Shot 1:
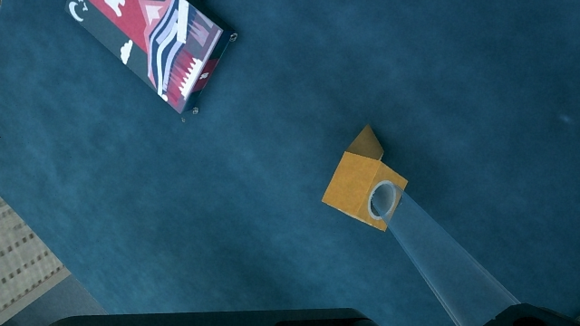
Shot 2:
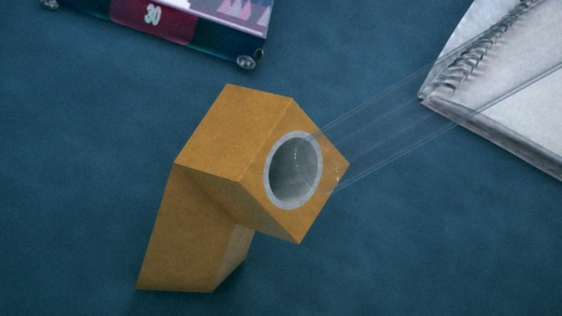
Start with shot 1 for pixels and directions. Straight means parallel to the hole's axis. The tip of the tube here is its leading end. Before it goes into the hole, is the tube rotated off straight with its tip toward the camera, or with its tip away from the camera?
It's rotated with its tip away from the camera.
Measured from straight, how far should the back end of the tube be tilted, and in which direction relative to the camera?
33°, away from the camera
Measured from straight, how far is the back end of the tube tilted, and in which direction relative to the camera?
33°, toward the camera
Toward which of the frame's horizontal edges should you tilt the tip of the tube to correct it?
Toward the bottom edge
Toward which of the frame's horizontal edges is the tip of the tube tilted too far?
Toward the top edge
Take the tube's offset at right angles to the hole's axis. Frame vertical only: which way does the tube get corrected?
Toward the bottom
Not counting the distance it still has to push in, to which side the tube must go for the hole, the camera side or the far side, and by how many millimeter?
To the far side, 3.5 mm.
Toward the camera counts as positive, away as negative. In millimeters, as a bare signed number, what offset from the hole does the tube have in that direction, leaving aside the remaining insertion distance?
3.5
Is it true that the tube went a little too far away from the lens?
No
